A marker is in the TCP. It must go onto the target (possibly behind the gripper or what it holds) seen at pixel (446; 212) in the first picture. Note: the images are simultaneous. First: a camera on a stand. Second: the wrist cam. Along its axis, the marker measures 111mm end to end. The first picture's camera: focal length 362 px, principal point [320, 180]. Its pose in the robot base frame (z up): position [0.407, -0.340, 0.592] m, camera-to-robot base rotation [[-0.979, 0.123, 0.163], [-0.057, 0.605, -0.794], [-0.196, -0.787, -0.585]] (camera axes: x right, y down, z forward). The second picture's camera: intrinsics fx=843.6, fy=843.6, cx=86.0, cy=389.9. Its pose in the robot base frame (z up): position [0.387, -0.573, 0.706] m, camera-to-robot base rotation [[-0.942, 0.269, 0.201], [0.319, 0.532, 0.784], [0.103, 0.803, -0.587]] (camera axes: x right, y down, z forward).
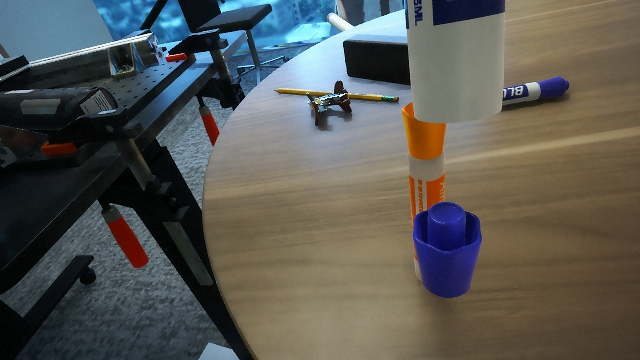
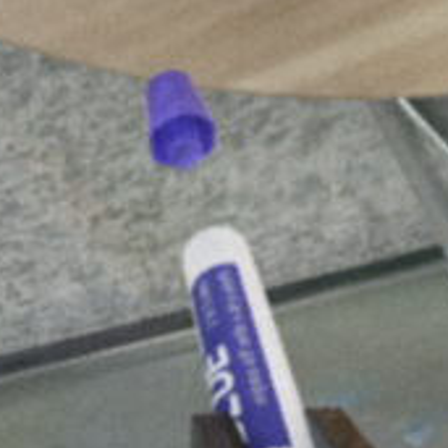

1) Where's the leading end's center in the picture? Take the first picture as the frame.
[456, 111]
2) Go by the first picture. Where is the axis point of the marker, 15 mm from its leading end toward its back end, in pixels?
[453, 35]
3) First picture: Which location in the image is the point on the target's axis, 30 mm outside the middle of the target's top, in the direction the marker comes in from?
[447, 115]
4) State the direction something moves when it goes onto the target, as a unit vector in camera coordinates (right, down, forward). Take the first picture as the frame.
[0.20, 0.79, 0.59]
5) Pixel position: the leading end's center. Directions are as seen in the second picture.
[215, 255]
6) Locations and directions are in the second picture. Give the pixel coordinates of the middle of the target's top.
[185, 154]
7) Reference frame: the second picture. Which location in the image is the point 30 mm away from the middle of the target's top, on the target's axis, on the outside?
[206, 229]
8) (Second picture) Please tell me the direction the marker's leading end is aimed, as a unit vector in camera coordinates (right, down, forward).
[-0.03, -0.65, 0.76]
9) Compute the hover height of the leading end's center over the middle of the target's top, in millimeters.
34 mm
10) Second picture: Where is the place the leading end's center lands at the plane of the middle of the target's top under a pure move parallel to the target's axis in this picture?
[192, 170]
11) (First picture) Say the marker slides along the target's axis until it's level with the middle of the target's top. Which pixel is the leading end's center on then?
[453, 227]
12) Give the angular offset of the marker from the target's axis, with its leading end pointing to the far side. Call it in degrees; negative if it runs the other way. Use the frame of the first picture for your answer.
-14
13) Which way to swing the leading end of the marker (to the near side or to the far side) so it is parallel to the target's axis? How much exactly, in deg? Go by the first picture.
far side, 14°
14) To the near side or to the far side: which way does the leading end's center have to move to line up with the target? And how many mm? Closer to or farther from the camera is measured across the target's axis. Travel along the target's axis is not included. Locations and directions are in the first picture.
far side, 6 mm
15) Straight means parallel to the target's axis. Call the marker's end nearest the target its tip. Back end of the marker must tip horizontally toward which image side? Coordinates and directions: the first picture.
Right
